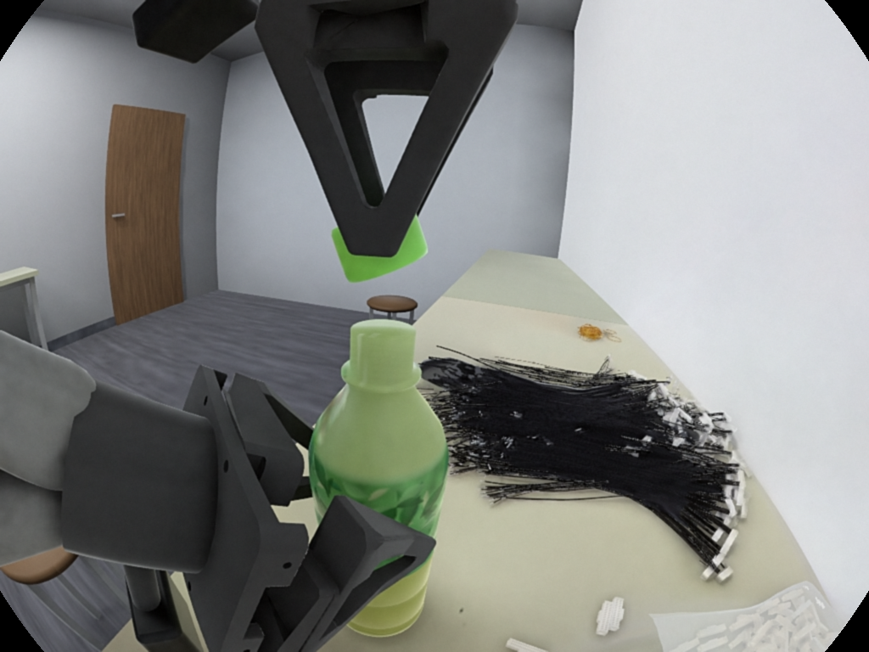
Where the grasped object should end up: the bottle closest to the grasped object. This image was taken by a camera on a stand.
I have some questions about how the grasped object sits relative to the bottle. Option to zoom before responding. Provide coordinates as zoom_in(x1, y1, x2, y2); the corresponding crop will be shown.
zoom_in(320, 240, 450, 370)
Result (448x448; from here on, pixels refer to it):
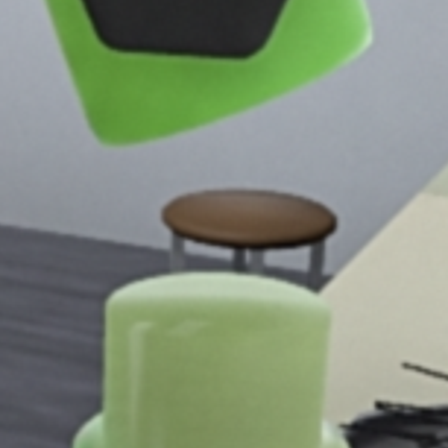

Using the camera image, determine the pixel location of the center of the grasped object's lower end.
(234, 86)

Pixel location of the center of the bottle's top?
(219, 305)

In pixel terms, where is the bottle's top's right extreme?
(333, 310)

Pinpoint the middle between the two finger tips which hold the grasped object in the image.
(212, 23)

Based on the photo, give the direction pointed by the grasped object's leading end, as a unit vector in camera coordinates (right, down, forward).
[0.32, 0.88, 0.36]

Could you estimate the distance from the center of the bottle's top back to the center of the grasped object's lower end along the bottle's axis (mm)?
23.7 mm

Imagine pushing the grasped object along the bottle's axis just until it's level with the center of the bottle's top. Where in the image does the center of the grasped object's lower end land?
(223, 306)

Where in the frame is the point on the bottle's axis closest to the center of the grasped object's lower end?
(230, 85)

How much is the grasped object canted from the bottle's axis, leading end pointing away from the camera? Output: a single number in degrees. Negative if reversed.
1.0

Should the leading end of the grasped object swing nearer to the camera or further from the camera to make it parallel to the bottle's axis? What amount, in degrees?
nearer, 1.0°

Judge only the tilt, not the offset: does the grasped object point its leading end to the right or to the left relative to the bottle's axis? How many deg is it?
right, 23.7°

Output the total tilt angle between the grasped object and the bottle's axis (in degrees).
23.7°
